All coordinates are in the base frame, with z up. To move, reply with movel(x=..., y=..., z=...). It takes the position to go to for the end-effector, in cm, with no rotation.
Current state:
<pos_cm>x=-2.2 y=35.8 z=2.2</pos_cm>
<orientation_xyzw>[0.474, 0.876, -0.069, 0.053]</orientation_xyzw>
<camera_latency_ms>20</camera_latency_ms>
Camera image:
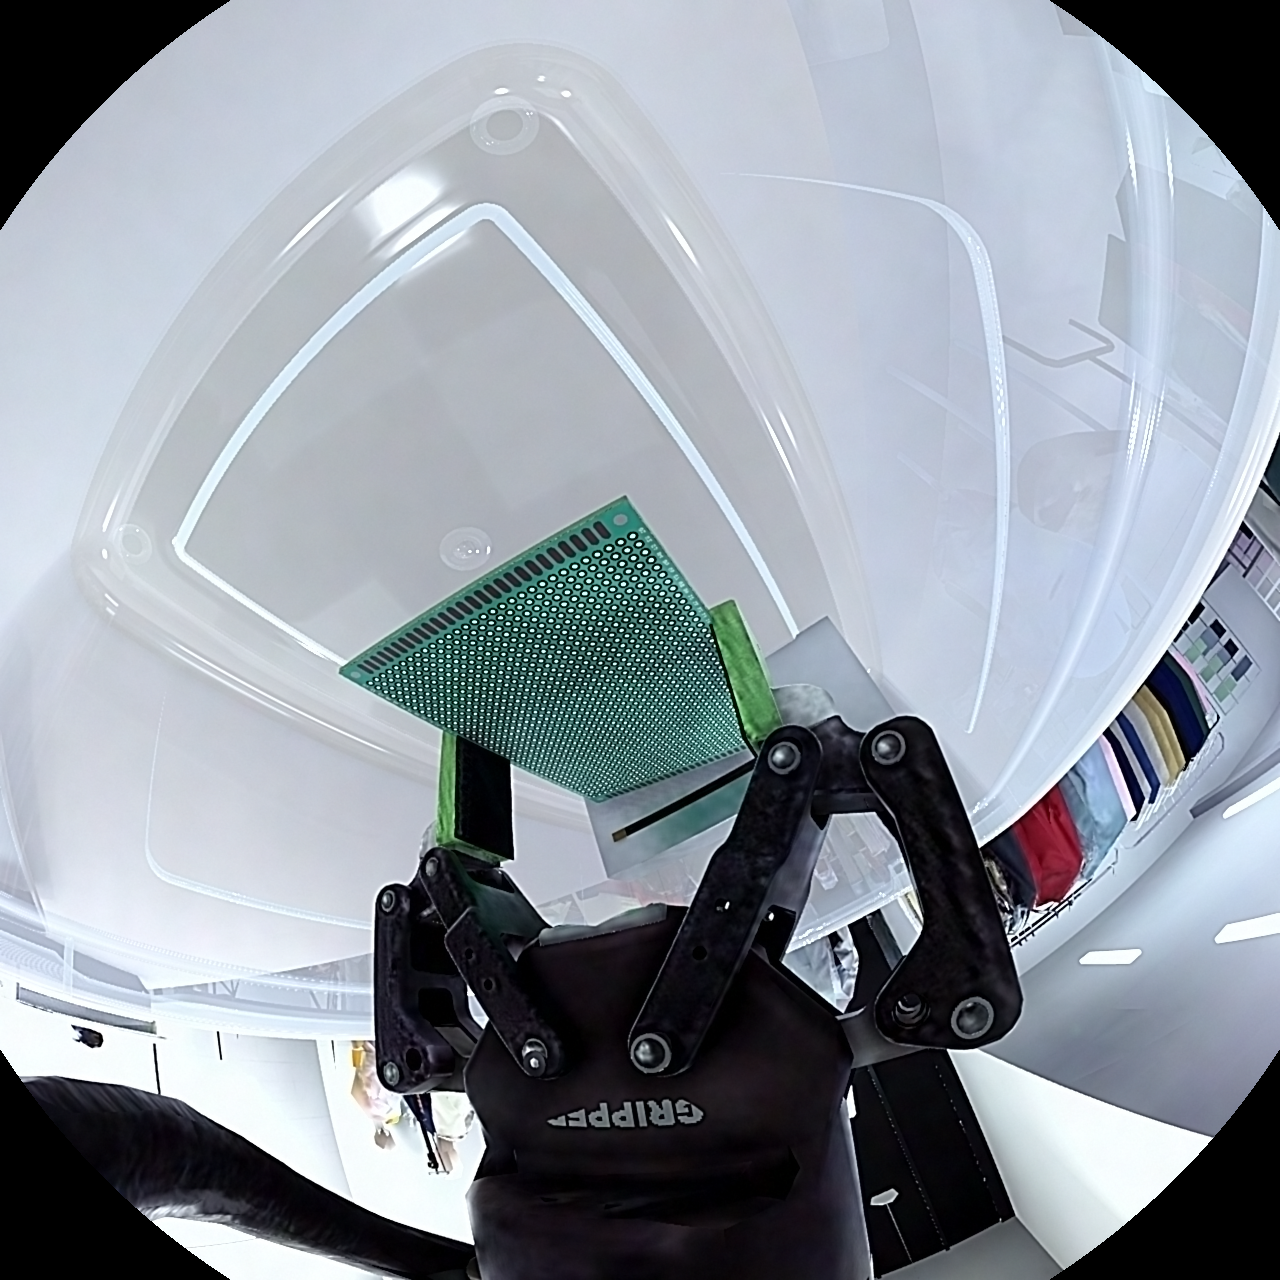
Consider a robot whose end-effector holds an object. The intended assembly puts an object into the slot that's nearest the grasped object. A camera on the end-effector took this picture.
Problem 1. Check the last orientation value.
[0.474, 0.876, -0.069, 0.053]

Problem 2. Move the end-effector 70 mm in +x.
movel(x=4.8, y=35.8, z=2.2)
